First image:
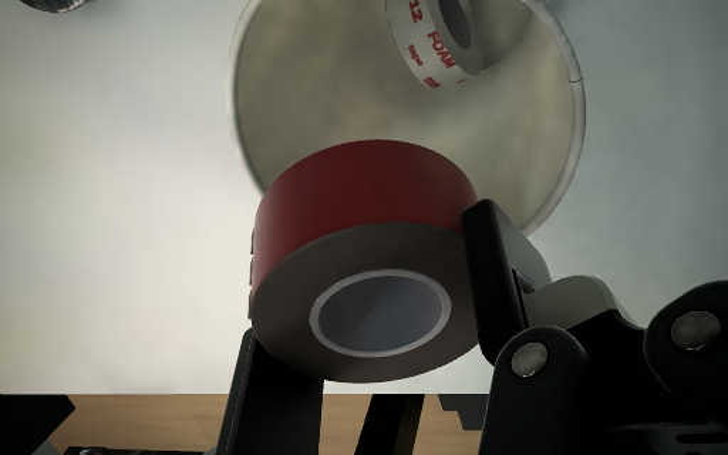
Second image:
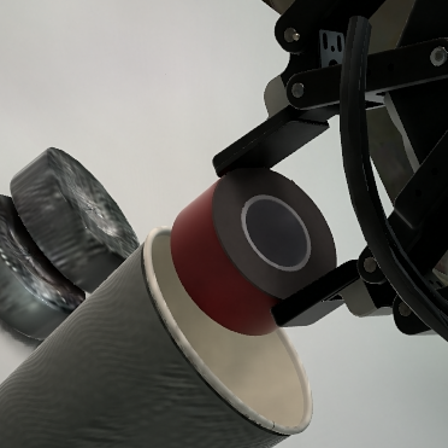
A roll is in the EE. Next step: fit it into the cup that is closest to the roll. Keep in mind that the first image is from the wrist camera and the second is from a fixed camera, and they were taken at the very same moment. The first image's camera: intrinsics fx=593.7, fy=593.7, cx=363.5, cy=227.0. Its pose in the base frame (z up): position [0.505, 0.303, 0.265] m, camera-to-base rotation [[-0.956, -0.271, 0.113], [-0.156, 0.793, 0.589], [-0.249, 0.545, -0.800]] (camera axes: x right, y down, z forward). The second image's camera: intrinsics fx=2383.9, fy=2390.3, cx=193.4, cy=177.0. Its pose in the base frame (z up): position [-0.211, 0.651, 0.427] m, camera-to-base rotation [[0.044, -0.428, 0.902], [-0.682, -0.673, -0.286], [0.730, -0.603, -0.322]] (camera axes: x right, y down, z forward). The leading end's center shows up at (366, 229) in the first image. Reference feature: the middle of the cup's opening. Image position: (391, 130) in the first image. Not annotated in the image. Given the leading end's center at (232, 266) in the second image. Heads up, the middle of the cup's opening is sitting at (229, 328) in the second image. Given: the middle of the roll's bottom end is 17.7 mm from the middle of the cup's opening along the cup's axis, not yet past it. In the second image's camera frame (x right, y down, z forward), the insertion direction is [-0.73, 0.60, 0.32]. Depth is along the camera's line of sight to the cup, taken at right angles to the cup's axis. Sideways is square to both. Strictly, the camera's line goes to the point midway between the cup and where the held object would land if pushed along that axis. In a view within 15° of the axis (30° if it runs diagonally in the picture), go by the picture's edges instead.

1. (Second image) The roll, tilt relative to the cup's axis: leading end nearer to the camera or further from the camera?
Further
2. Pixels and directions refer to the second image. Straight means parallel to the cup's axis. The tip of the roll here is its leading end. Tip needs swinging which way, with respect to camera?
Toward the camera.
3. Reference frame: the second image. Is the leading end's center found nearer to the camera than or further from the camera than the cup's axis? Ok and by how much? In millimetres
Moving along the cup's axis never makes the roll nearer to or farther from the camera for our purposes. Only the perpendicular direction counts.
7.4 mm nearer
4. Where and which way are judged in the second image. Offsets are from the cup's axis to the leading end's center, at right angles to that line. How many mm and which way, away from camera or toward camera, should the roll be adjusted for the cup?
7.4 mm away from the camera.
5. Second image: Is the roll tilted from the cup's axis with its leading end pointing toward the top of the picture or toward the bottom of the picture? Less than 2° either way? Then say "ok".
ok
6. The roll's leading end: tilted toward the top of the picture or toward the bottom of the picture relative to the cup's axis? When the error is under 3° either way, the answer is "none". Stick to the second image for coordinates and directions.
none
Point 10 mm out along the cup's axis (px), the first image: (382, 148)
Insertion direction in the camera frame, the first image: [0.25, -0.55, 0.80]
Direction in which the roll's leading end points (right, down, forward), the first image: [-0.10, -0.70, 0.71]
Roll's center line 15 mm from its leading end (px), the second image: (258, 246)
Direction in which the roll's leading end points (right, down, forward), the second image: [-0.57, 0.48, 0.66]
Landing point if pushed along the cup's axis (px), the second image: (195, 296)
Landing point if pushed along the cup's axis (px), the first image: (383, 192)
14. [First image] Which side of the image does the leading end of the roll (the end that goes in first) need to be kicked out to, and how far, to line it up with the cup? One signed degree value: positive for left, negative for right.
-23°
